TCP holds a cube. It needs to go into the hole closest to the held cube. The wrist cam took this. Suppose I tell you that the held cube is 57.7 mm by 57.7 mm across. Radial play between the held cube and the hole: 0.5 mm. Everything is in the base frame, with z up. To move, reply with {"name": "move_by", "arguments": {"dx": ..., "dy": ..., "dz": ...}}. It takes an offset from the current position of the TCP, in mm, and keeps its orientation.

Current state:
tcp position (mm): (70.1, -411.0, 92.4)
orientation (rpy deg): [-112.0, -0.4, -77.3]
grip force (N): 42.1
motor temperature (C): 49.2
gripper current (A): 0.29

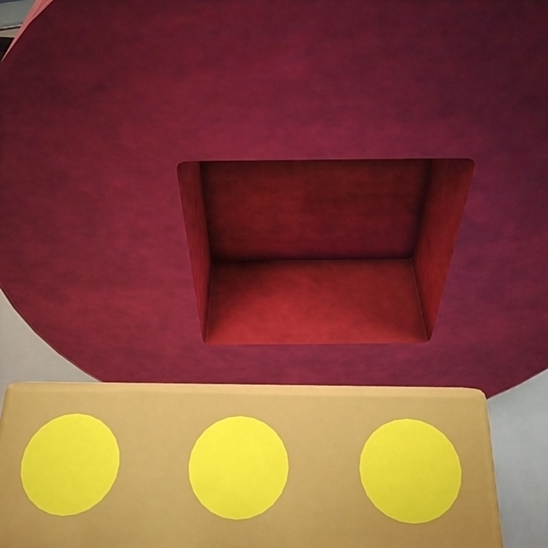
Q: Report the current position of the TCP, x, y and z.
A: (70.1, -411.0, 92.4)

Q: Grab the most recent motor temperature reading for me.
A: 49.2 C
